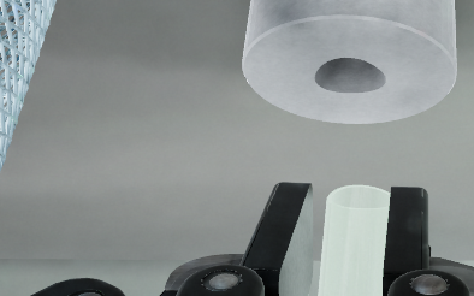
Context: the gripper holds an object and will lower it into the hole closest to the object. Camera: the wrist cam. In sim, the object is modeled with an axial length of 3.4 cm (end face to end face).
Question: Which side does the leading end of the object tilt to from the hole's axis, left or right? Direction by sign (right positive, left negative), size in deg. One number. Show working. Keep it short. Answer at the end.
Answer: Leading end at (362, 198)
10 mm back along its center line: (359, 246)
If it were straight, that would be at (360, 245)
The difference has a component of 1.0 px left
At about 4.93 px/mm, that's 1.0 / 4.93 = 0.2 mm
Its back end leans asin(0.2 / 10) = 1° that way, so its leading end points right
=> 1

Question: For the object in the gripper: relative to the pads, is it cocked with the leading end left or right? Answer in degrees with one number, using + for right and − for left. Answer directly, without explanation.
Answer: 0

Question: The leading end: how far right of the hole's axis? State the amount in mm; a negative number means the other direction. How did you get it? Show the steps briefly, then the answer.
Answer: Leading end at (362, 198), hole at (349, 76)
Gap along the axis ≈ 26.1 mm
Pushed straight in, it lands at (366, 89)
Its miss has a component of 17.9 px right
Scale that way ≈ 4.43 px/mm
Offset = 17.9 / 4.43 = 4.0 mm
=> 4.0

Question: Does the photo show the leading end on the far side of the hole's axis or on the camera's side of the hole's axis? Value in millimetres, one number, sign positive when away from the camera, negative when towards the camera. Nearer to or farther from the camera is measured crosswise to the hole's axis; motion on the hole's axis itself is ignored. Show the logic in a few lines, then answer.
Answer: Leading end at (362, 198), hole at (349, 76)
Gap along the axis ≈ 26.1 mm
Pushed straight in, it lands at (366, 89)
Its miss has a component of 11.4 px away from the camera
Scale that way ≈ 2.16 px/mm
Offset = 11.4 / 2.16 = 5.3 mm
=> 5.3

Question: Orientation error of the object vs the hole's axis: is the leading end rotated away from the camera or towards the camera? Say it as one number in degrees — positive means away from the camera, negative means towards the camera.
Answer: -1

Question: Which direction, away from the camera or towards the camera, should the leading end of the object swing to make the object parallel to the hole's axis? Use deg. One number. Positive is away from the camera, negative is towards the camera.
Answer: 1
